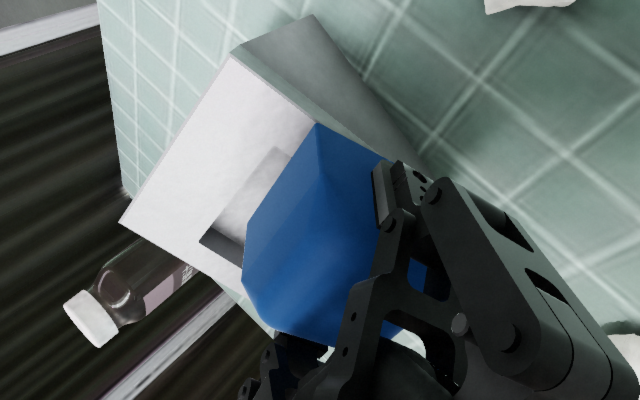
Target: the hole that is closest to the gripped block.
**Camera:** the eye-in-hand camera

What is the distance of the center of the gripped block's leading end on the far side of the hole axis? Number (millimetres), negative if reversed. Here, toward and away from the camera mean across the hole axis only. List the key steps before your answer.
Leading end at (338, 204), hole at (289, 234)
Gap along the axis ≈ 9.1 mm
Pushed straight in, it lands at (338, 195)
Its miss has a component of 41.7 px to the near side
Scale that way ≈ 1.74 px/mm
Offset = 41.7 / 1.74 = 24.0 mm
Answer: -24.0
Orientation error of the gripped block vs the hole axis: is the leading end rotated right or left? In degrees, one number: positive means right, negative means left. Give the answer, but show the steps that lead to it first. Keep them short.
Leading end at (338, 204)
30 mm back along its center line: (345, 251)
If it were straight, that would be at (339, 240)
The difference has a component of 7.4 px right
At about 2.46 px/mm, that's 7.4 / 2.46 = 3.0 mm
Its rear end leans asin(3.0 / 30) = 6° that way, so its leading end points left
Answer: -6
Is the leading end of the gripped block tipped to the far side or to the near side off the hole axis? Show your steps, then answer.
If it were straight, the gripped block would be seen about 29° from end-on
It's seen about 40° from end-on
Its rear end leans 40 - 29 = 11° to the far side, so its leading end points to the near side
Answer: near side
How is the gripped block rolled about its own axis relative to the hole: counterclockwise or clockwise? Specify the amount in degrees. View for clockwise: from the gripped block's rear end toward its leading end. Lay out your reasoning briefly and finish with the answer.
Across its leading end, its midline runs from (278, 177) to (391, 229)
Matched to the hole, that would run from (282, 172) to (386, 233)
So it's rolled about 6° counterclockwise
Answer: counterclockwise, 6°
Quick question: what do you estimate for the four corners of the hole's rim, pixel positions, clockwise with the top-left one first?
(273, 144), (385, 225), (303, 306), (197, 242)
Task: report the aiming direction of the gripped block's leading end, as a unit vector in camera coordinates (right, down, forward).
[-0.06, -0.63, 0.78]
